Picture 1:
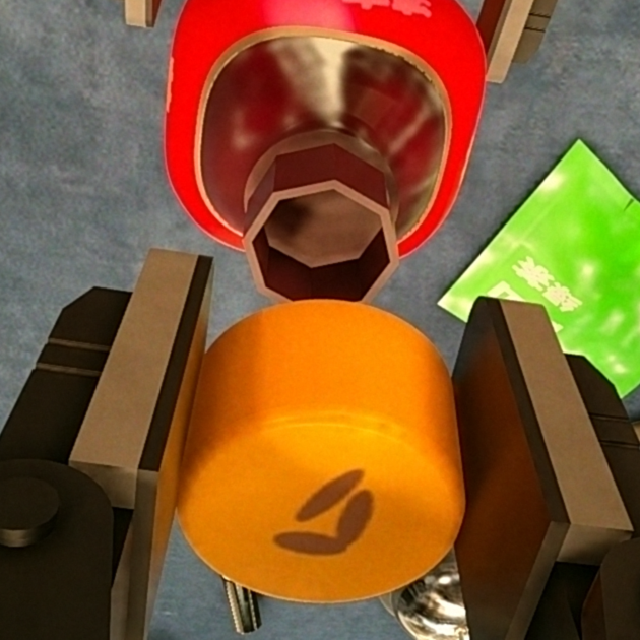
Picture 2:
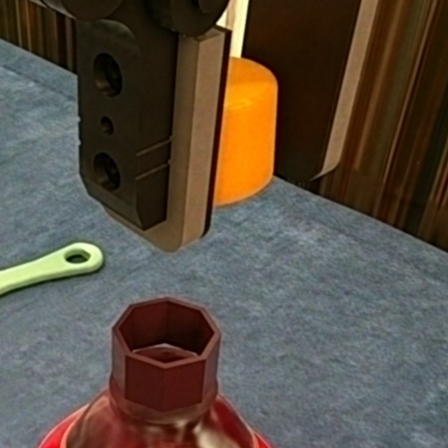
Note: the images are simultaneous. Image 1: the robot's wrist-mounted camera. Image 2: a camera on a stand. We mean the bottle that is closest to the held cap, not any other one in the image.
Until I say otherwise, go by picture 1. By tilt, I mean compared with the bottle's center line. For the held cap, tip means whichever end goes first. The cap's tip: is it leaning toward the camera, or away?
toward
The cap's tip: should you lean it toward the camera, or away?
away
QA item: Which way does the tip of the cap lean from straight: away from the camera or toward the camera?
The tip leans 5° toward the camera.
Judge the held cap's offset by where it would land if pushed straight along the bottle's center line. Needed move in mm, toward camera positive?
-4.0 mm
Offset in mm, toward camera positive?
4.0 mm
